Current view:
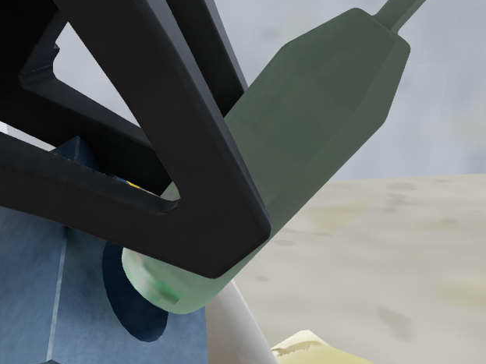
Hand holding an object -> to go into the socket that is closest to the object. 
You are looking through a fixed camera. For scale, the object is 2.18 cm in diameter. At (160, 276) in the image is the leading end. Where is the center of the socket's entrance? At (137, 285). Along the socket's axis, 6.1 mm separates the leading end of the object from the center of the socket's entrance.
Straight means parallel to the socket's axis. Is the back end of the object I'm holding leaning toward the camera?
Yes.
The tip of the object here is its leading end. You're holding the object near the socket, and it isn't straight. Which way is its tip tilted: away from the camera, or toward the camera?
away
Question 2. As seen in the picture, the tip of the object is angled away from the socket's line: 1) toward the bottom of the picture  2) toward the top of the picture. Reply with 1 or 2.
1
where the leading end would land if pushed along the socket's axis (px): (137, 284)
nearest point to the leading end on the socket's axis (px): (160, 278)
